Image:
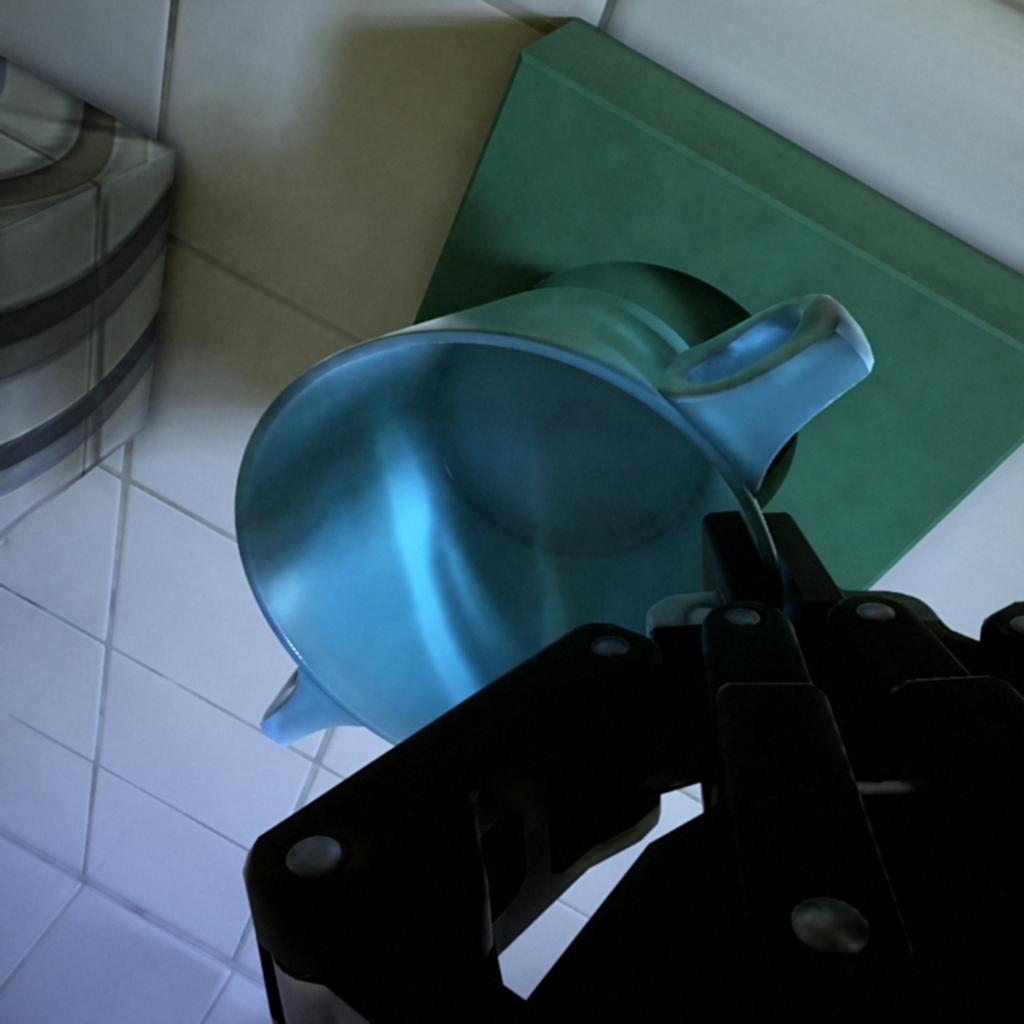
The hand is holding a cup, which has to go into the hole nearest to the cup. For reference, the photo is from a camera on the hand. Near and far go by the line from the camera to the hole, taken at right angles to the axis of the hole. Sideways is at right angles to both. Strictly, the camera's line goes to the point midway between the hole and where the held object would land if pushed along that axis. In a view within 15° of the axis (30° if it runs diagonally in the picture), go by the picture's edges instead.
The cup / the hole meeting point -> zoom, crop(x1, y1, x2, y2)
crop(290, 30, 910, 650)
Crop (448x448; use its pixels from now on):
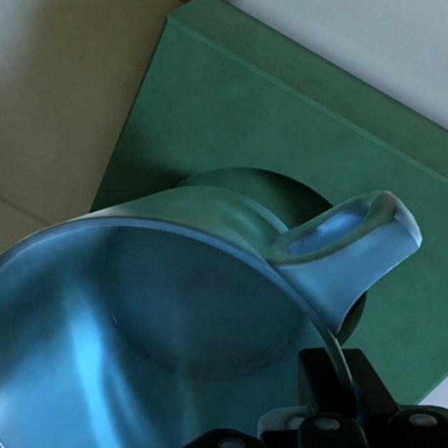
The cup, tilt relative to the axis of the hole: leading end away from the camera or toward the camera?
Away
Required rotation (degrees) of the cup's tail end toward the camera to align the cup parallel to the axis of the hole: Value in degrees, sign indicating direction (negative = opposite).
-4
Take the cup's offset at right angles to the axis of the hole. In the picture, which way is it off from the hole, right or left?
left
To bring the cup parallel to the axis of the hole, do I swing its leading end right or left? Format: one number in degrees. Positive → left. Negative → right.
-3
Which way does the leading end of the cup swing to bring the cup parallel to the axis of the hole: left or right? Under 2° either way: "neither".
Right
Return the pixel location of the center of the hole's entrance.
[244, 280]
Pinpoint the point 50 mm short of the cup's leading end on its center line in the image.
[161, 374]
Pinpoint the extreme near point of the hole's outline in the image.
[300, 181]
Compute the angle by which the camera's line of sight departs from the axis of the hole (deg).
33°
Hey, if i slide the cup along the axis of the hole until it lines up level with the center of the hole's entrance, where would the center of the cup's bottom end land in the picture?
[214, 267]
